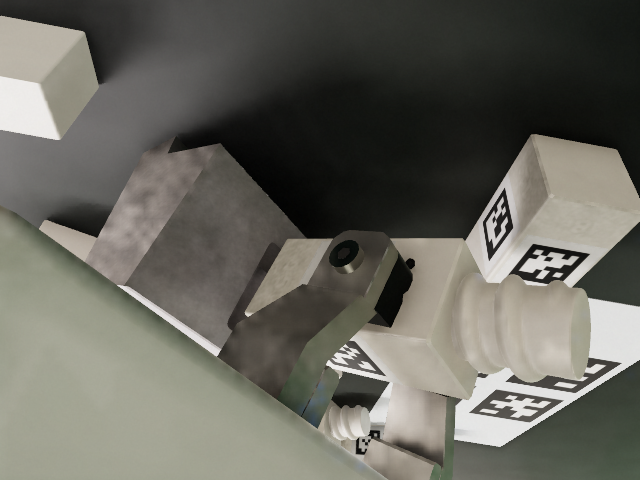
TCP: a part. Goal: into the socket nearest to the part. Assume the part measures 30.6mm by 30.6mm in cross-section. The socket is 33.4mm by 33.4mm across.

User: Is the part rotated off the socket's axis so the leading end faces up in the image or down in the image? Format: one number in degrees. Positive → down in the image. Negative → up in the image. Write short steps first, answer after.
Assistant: Leading end at (290, 299)
50 mm back along its center line: (423, 315)
If it were straight, that would be at (423, 318)
The difference has a component of 2.6 px up in the image
At about 3.74 px/mm, that's 2.6 / 3.74 = 0.7 mm
Its tail end leans asin(0.7 / 50) = 1° that way, so its leading end points down in the image
Answer: 1
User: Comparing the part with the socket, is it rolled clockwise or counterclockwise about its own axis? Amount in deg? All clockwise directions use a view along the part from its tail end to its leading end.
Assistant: 4° clockwise
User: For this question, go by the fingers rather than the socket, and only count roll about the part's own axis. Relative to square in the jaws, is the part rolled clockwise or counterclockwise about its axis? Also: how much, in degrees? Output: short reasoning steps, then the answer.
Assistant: Across its leading end, its midline runs from (270, 338) to (309, 264)
Square in the fingers, that would run from (271, 338) to (309, 263)
So it's rolled about 2° clockwise
Answer: 2° clockwise
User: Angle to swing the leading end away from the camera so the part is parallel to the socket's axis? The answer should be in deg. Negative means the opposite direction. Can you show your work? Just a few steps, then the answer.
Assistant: Leading end at (290, 299)
50 mm back along its center line: (423, 315)
If it were straight, that would be at (423, 318)
The difference has a component of 0.6 px closer to the camera
At about 1.77 px/mm, that's 0.6 / 1.77 = 0.3 mm
Its tail end leans asin(0.3 / 50) = 0° that way
Answer: 0
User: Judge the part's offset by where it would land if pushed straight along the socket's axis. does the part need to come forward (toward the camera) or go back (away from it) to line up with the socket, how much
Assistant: back, 2.1 mm
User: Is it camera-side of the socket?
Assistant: Yes.
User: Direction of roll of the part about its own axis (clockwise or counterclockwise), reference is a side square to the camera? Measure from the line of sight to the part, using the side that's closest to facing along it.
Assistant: clockwise
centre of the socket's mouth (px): (278, 305)
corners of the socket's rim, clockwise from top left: (271, 239), (321, 290), (285, 369), (225, 325)
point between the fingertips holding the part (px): (411, 294)
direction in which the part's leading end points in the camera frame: [-0.76, 0.00, 0.65]
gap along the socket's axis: 7.6 mm
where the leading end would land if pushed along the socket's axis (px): (275, 297)
